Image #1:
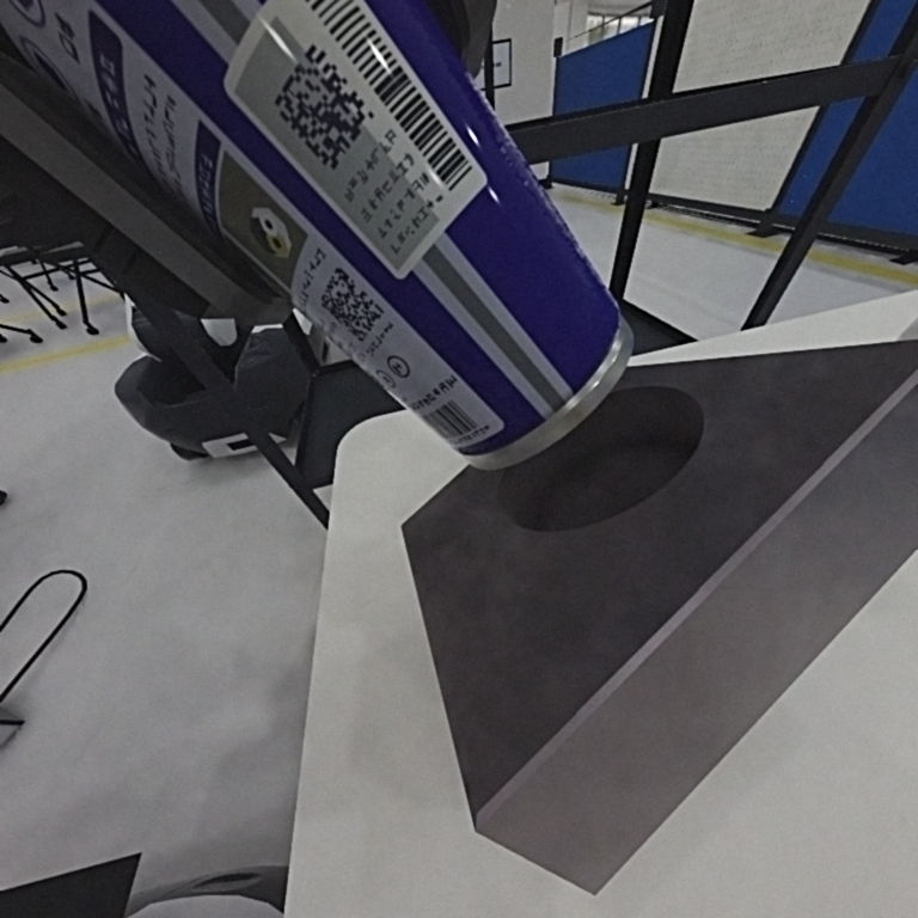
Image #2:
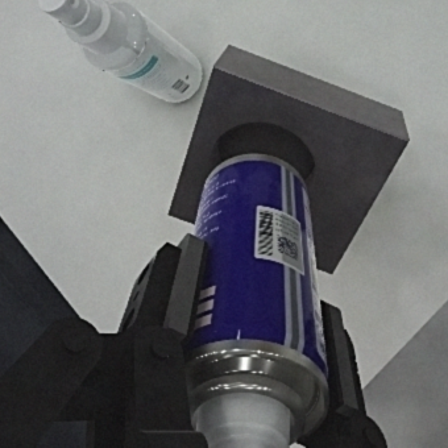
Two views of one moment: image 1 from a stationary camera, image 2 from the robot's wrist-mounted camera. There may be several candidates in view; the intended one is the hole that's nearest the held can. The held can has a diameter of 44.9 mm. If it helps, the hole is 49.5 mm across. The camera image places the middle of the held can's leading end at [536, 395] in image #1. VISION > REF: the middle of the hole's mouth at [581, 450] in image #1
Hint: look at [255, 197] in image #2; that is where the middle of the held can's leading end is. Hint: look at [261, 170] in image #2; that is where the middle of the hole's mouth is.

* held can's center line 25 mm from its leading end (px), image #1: [462, 310]
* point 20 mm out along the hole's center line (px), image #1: [538, 386]
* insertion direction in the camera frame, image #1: [0.61, 0.72, 0.34]
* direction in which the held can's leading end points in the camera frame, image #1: [0.69, 0.62, 0.36]
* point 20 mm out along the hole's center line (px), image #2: [254, 195]
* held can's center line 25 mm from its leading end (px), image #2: [253, 237]
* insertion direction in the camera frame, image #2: [0.12, -0.46, 0.88]
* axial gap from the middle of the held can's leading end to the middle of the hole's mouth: 17.9 mm
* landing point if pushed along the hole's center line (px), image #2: [261, 174]
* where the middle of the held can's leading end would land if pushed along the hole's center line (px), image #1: [573, 451]
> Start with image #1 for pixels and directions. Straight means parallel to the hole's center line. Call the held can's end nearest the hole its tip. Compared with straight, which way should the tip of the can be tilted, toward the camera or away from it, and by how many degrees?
Toward the camera, 4°
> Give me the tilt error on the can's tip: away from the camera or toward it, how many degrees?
Away from the camera, 4°
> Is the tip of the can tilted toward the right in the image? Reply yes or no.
yes
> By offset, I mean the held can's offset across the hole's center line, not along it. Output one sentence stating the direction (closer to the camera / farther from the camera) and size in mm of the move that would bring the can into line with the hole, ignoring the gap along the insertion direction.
Move it 1.6 mm closer to the camera.
